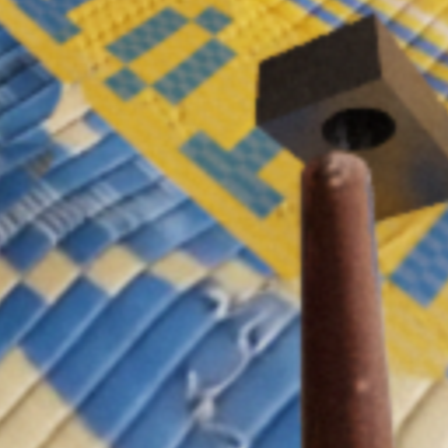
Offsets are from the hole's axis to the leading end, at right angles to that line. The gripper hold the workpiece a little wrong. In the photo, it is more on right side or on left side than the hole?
Left side
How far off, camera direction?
8.5 mm too close to the camera.
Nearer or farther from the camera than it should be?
nearer
